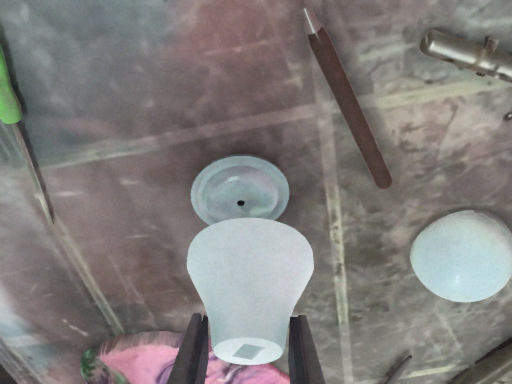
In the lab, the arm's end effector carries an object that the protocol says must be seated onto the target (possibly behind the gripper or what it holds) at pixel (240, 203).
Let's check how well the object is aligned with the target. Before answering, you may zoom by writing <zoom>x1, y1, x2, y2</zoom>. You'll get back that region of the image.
<zoom>90, 104, 370, 384</zoom>
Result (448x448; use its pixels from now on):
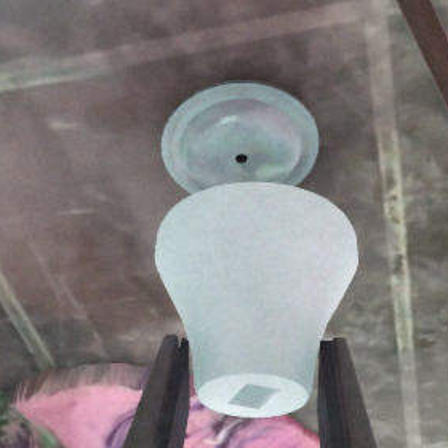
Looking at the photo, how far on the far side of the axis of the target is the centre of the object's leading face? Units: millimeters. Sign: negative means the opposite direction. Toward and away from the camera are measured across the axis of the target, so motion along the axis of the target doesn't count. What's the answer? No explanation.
7.6
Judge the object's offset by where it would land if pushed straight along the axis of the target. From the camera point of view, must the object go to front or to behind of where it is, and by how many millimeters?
To front, 7.6 mm
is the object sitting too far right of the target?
yes
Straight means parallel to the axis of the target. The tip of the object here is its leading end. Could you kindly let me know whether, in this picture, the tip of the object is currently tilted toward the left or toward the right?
The tip is tilted toward the right.
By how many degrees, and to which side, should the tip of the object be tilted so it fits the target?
5° to the left
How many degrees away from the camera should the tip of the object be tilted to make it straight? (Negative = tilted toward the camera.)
11°
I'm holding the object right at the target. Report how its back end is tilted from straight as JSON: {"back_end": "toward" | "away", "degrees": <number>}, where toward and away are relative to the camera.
{"back_end": "away", "degrees": 11}
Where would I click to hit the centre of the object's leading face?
[256, 240]
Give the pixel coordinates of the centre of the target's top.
[241, 159]
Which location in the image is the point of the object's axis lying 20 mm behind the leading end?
[255, 301]
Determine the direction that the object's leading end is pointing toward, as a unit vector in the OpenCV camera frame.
[0.01, -0.76, 0.65]
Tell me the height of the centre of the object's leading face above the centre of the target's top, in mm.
28.5
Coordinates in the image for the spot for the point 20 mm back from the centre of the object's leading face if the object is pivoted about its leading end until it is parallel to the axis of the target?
[261, 293]
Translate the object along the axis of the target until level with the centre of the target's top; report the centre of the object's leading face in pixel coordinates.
[251, 176]
